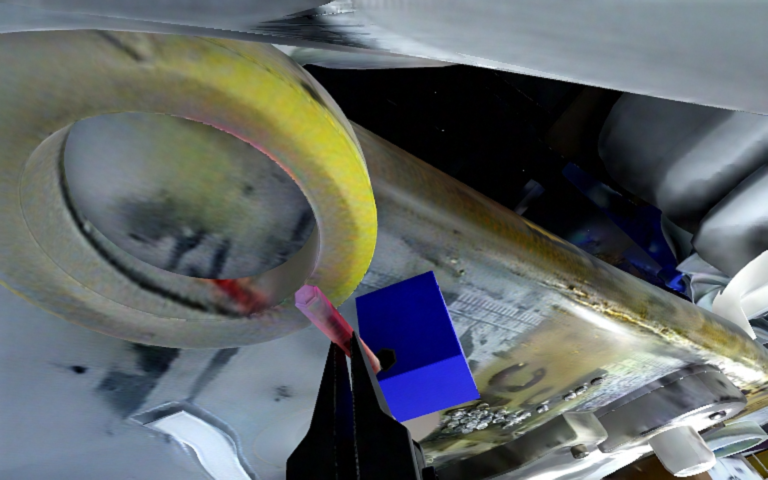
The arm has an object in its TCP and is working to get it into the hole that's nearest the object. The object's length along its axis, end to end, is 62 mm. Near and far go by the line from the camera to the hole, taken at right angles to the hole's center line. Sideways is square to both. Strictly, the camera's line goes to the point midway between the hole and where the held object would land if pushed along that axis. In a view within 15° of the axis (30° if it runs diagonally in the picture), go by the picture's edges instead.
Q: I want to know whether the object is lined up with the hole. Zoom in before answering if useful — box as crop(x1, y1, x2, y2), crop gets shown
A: crop(320, 330, 420, 430)
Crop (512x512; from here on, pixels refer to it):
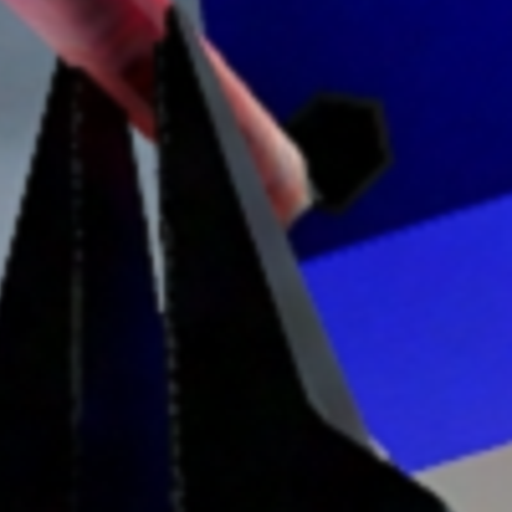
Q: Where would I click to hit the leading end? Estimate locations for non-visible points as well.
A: (272, 193)
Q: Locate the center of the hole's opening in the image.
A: (329, 150)
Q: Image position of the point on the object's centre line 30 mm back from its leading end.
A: (142, 54)
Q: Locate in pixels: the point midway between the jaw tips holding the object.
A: (133, 3)
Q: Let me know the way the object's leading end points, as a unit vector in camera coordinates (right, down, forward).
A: [0.25, 0.58, 0.77]
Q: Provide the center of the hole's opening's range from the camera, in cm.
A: 14.5 cm
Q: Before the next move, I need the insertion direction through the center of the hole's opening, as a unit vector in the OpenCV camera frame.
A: [0.34, 0.68, 0.65]
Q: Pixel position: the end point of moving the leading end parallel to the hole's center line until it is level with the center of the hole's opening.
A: (281, 205)
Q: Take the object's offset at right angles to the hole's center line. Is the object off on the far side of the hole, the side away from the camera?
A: No
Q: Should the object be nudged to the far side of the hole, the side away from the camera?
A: Yes
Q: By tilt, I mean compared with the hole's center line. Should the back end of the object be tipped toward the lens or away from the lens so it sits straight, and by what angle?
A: Away from the lens, 10°
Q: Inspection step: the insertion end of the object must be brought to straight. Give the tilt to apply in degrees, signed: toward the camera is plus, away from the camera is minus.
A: 10°
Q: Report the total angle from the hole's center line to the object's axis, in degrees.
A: 10°
